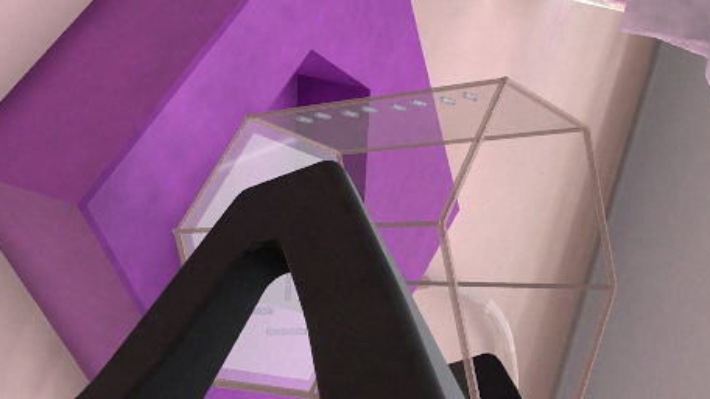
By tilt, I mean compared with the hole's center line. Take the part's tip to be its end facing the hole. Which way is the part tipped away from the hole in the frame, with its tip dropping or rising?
dropping
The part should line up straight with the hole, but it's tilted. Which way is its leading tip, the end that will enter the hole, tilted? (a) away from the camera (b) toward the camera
a
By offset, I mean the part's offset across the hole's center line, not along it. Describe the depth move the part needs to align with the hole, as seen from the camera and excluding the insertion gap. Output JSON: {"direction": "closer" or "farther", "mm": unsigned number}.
{"direction": "farther", "mm": 15.4}
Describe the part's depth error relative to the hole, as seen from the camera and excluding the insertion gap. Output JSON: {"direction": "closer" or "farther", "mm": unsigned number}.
{"direction": "closer", "mm": 15.4}
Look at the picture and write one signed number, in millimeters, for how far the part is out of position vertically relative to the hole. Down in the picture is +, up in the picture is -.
+12.1 mm
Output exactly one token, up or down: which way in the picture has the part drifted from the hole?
down
